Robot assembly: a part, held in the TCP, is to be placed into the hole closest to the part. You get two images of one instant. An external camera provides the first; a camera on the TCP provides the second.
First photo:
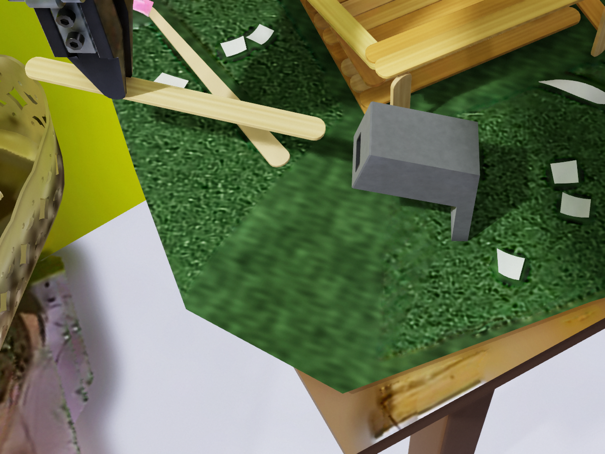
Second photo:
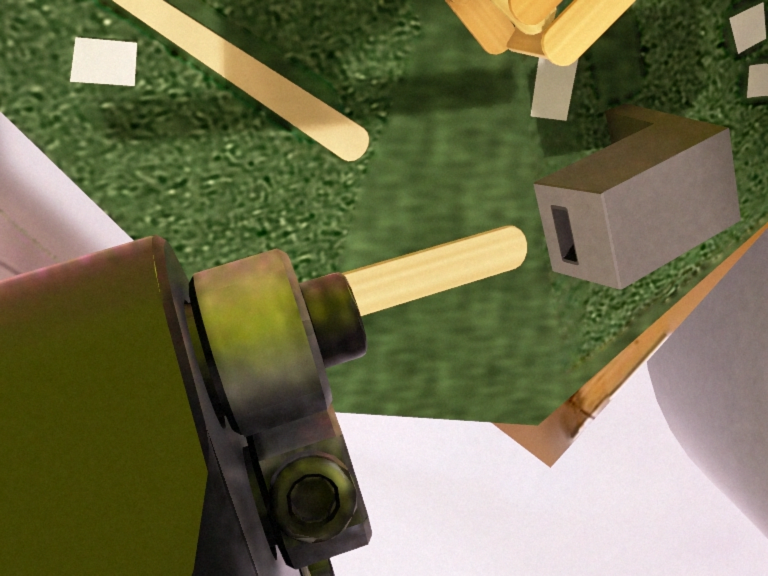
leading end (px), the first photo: (325,131)
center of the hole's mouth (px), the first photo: (358,152)
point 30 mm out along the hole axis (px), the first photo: (277,136)
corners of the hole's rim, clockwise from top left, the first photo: (360,133), (359,163), (355,170), (356,141)
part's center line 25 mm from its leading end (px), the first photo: (257,116)
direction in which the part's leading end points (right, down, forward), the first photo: [0.98, 0.21, 0.00]
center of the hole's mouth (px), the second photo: (564,235)
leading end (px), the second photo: (525,242)
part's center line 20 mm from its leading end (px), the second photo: (445,266)
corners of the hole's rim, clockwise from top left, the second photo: (551,208), (566,210), (577,262), (562,258)
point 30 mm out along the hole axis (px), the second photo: (462,289)
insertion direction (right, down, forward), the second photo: [0.82, -0.41, 0.39]
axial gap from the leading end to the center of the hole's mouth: 13 mm
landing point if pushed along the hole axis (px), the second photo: (569,219)
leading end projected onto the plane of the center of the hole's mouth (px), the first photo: (360,137)

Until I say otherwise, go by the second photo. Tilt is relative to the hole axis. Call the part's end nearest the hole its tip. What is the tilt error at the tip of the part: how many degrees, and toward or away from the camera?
3° toward the camera

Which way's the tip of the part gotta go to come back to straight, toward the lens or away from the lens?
Away

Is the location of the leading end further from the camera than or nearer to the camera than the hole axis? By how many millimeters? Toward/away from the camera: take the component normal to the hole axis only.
5 mm nearer

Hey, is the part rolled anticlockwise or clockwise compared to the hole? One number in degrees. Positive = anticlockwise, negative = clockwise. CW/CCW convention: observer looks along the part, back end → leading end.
1

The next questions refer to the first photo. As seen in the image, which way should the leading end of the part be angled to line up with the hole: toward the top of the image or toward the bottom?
top

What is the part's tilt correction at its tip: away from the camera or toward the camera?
The tip needs 10° away from the camera.

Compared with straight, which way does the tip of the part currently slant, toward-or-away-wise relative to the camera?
Toward the camera
